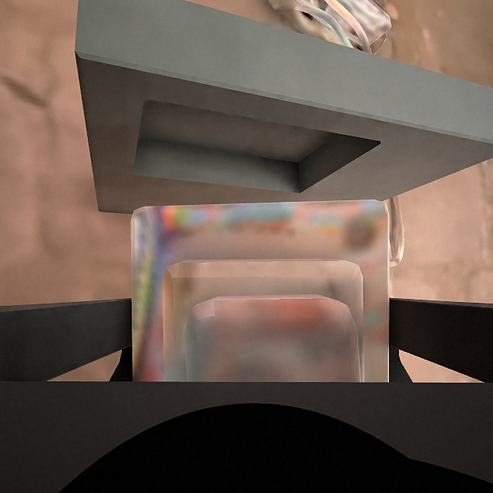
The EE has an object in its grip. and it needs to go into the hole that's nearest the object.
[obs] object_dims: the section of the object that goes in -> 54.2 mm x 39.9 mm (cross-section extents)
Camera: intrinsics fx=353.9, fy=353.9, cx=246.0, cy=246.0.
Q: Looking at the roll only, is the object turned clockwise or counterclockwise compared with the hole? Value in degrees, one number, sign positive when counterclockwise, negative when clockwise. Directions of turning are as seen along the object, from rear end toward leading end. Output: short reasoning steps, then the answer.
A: Across its leading end, its midline runs from (157, 214) to (359, 207)
Matched to the hole, that would run from (153, 210) to (342, 210)
So it's rolled about 22° counterclockwise
So: 22

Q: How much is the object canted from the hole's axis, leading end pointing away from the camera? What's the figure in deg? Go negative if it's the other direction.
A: -10

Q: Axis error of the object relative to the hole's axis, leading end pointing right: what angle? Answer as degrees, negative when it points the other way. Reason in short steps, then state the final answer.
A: Leading end at (257, 210)
30 mm back along its center line: (261, 324)
If it were straight, that would be at (259, 327)
The difference has a component of 1.9 px right
At about 3.92 px/mm, that's 1.9 / 3.92 = 0.5 mm
Its rear end leans asin(0.5 / 30) = 1° that way, so its leading end points left
So: -1

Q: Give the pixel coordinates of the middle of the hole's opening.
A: (245, 160)

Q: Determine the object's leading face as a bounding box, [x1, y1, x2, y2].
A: [130, 196, 387, 219]

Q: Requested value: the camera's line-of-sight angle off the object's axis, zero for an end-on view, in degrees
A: 85

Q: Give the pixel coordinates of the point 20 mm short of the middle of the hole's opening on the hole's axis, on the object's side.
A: (246, 232)

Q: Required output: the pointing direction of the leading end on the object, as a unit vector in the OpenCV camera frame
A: [-0.03, -1.00, -0.01]

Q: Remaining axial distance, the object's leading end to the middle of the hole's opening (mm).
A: 14.1 mm

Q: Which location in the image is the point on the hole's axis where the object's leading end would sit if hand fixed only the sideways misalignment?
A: (246, 211)

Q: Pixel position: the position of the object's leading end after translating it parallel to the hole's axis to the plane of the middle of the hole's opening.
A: (256, 159)
